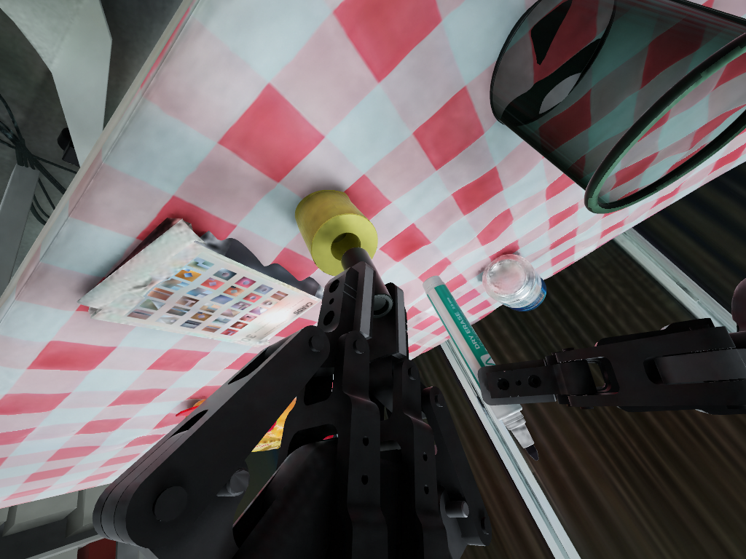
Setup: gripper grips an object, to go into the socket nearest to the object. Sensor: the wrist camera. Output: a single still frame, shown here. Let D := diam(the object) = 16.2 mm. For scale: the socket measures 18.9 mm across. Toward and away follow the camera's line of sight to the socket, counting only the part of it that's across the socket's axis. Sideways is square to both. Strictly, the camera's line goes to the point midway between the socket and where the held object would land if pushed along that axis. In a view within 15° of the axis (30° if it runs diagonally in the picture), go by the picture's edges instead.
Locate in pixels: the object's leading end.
[355, 260]
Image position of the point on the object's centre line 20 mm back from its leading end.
[364, 278]
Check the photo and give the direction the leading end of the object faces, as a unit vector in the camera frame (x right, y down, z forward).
[-0.29, -0.53, 0.80]
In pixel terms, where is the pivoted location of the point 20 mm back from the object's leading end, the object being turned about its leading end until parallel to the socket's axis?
[368, 278]
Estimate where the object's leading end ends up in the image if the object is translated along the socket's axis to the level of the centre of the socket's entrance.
[345, 246]
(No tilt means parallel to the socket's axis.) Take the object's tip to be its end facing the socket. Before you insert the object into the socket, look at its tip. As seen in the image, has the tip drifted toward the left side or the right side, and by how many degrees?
The right side, 4 degrees
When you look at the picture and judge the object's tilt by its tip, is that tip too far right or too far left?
The tip is too far right.
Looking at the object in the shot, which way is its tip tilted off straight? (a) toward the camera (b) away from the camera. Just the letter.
b
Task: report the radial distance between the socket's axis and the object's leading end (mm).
0 mm
